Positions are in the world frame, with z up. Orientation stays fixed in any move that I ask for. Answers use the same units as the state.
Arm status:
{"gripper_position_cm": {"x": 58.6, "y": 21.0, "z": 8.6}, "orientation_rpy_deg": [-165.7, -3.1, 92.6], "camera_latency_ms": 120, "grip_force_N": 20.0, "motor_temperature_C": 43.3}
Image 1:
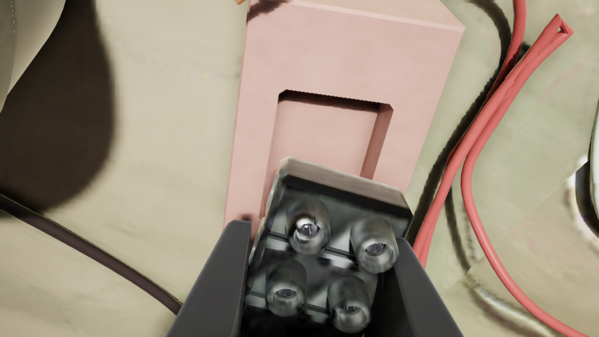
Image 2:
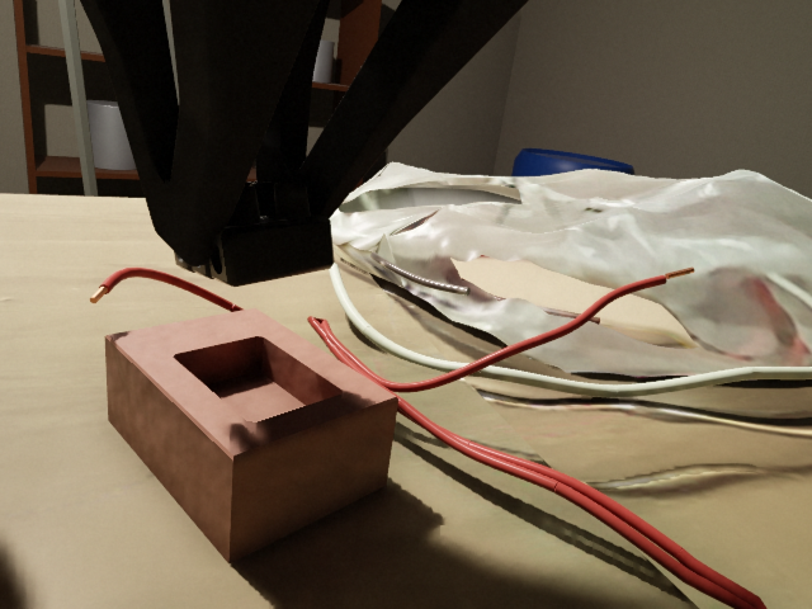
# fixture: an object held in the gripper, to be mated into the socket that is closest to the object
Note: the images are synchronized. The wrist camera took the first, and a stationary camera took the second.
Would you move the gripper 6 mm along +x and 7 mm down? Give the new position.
{"x": 59.2, "y": 21.0, "z": 7.9}
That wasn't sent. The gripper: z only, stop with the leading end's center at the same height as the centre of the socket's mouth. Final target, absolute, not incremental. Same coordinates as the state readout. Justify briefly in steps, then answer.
Now at {"x": 58.6, "y": 21.0, "z": 8.6}
Move by {"x": 0.0, "y": 0.0, "z": -2.5}
x: 58.6 + 0.0 = 58.6
y: 21.0 + 0.0 = 21.0
z: 8.6 - 2.5 = 6.1
Answer: {"x": 58.6, "y": 21.0, "z": 6.1}
